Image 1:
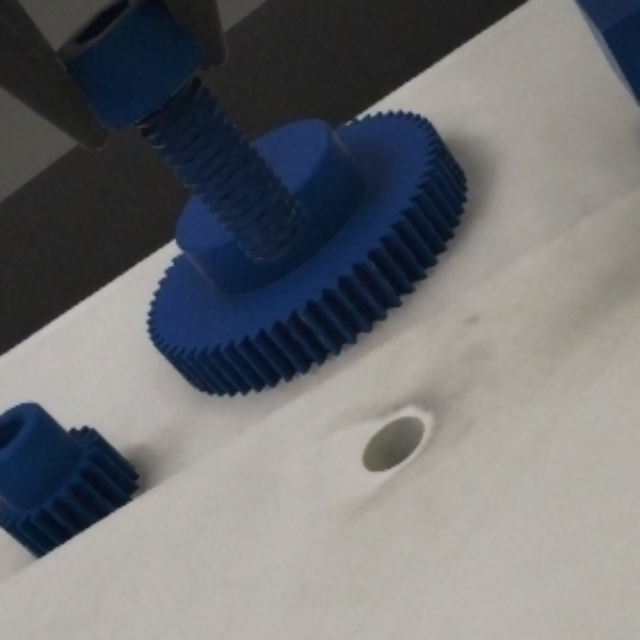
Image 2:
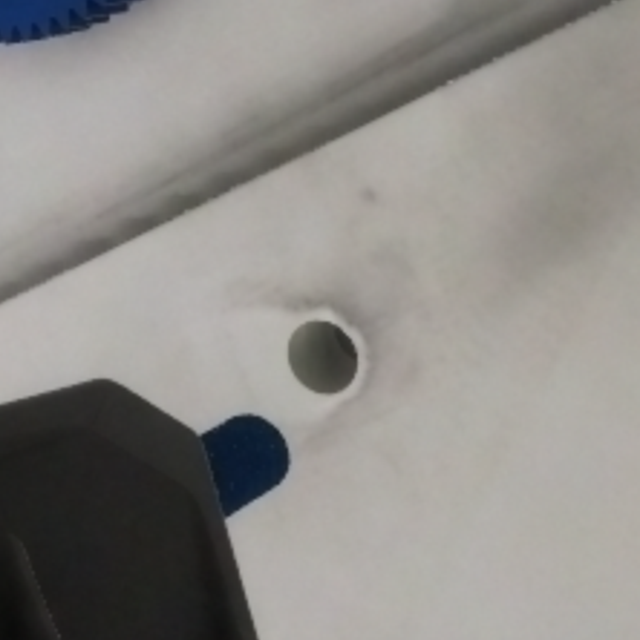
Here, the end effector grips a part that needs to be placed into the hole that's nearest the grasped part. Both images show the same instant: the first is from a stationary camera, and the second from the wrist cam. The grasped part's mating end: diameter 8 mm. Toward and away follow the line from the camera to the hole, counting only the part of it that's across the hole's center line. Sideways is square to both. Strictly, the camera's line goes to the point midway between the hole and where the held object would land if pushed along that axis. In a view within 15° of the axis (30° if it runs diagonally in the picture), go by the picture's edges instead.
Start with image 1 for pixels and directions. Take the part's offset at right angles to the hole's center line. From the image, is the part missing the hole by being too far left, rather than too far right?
No
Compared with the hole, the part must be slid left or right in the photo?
Left
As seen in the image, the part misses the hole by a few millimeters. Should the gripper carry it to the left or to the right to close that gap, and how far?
To the left, 5.0 mm
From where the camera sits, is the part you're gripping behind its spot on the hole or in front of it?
In front
